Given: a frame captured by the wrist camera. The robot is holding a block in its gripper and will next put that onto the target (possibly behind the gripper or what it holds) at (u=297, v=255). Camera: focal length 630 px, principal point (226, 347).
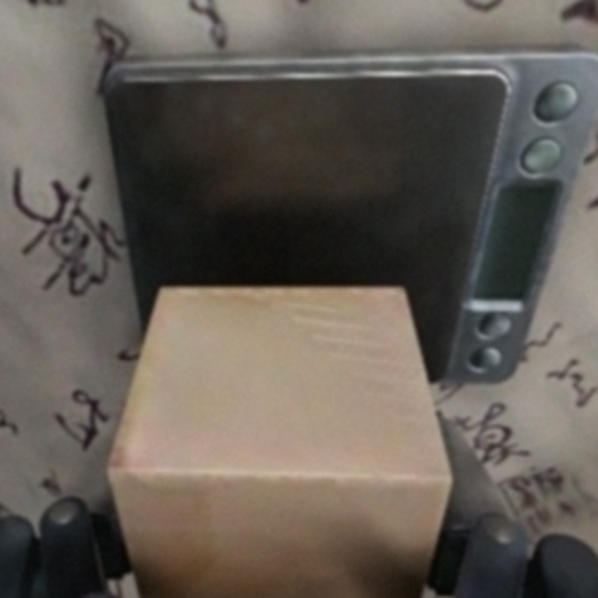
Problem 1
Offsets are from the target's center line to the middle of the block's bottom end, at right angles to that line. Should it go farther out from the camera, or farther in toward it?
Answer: Farther in toward the camera, 19.5 mm.
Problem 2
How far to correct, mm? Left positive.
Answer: -4.4 mm
